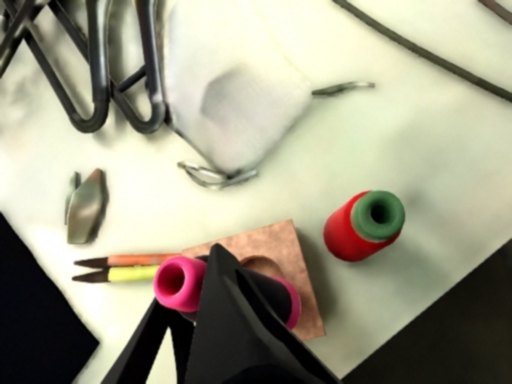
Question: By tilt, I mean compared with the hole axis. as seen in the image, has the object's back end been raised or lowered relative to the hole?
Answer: it's been raised.
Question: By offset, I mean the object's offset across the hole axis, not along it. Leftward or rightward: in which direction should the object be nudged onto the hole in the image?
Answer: Leftward
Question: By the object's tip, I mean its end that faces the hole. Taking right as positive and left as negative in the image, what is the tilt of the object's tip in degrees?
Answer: 16°
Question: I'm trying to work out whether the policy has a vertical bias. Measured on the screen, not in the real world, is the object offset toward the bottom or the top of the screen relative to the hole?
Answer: Bottom
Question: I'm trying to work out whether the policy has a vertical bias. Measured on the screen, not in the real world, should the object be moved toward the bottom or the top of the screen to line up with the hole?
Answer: Top
